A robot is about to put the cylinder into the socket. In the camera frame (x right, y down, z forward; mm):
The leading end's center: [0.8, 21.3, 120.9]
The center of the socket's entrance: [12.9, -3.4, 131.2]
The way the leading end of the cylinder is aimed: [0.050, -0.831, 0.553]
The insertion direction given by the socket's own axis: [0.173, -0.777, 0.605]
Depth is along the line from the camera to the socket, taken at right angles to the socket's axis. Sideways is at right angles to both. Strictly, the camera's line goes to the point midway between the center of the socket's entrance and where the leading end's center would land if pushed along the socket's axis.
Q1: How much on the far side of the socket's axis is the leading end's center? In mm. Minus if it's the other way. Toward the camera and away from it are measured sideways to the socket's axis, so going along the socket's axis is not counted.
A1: 7.4
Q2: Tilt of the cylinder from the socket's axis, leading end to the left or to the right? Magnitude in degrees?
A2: Left, 7.2 degrees
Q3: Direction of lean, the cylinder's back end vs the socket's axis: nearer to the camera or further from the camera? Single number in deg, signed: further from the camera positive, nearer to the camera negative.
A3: 3.9
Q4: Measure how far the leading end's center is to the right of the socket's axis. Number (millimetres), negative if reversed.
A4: -7.1
